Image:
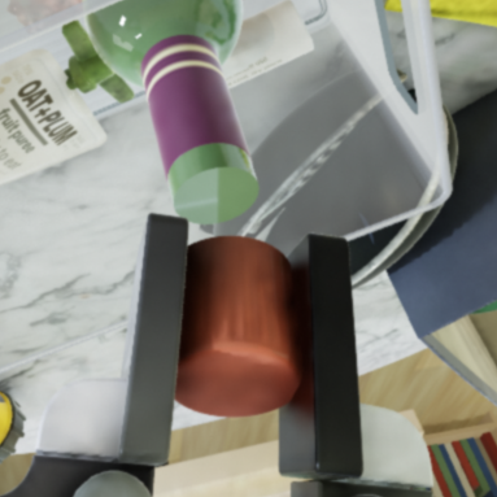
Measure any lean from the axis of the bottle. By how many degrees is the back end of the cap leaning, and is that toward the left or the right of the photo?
10.6°, toward the left.
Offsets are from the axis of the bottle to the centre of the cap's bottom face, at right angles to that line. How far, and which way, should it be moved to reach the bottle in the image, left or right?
2 mm right
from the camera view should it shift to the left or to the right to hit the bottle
to the right
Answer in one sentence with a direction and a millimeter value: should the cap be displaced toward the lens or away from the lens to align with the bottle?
It should be displaced 12 mm away from the lens.
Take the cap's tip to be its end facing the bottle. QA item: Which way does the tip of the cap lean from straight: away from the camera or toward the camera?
The tip leans 6.3° away from the camera.
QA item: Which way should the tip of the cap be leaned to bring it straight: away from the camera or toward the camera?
The tip should be leaned 6.3° toward the camera.
